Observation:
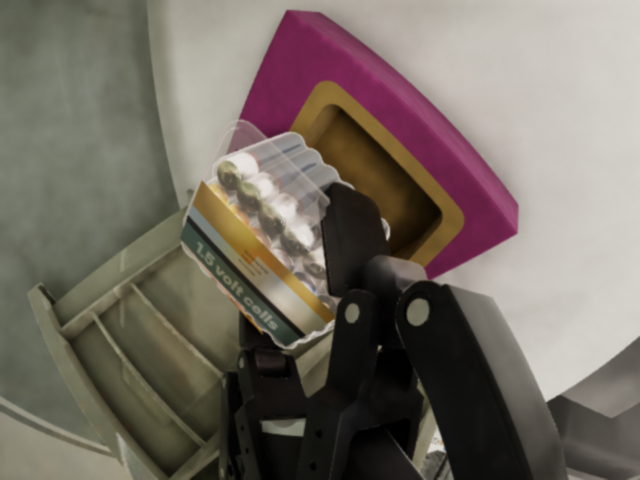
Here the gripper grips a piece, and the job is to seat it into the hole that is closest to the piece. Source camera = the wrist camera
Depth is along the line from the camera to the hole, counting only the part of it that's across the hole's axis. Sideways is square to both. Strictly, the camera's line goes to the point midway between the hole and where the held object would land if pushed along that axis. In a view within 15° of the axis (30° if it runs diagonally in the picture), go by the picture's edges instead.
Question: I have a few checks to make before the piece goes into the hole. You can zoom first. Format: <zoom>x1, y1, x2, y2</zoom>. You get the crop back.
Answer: <zoom>150, 10, 530, 390</zoom>
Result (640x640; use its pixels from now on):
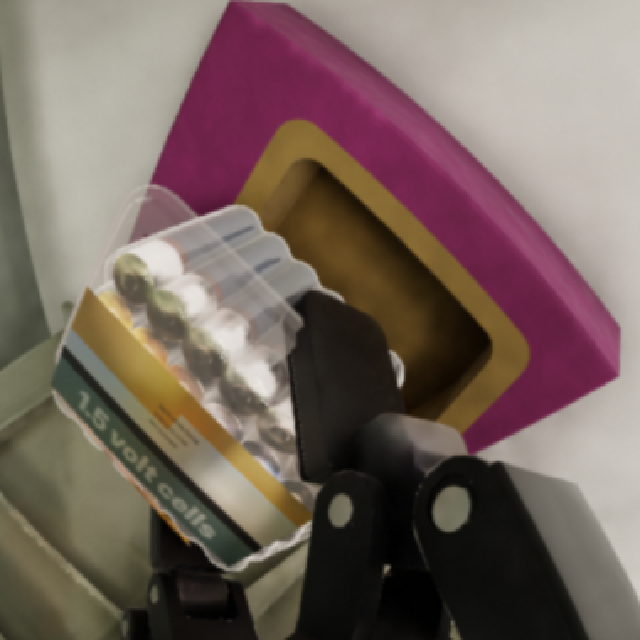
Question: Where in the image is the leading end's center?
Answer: x=271, y=352
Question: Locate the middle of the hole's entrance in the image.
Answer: x=342, y=325
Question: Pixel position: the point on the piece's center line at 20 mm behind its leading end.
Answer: x=232, y=389
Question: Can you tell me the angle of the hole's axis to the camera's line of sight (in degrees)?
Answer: 40.9
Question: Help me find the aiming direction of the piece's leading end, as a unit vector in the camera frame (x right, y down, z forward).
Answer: [0.43, -0.48, 0.76]
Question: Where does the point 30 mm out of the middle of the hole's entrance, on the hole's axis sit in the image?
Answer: x=276, y=387
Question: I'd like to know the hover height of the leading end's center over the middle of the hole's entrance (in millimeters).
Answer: 10.7
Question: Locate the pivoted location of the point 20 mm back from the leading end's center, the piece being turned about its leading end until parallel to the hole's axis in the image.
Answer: x=224, y=393
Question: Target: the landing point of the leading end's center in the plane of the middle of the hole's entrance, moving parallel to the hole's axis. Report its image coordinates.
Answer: x=293, y=334
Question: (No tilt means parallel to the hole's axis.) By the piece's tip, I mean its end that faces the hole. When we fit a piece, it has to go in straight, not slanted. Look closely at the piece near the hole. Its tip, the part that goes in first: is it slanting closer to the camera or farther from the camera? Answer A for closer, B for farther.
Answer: B
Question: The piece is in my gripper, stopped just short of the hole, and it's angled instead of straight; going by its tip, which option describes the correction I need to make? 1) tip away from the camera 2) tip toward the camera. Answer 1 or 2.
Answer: 2
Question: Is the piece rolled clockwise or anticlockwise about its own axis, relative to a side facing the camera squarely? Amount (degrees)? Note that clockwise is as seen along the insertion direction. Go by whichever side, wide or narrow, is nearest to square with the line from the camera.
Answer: 2.0° anticlockwise
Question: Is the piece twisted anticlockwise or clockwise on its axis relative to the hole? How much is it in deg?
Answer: 1.4° clockwise
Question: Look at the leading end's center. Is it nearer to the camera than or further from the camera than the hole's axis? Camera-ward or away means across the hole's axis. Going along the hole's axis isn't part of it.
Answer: Further
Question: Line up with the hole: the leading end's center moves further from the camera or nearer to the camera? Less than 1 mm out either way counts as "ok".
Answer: Nearer
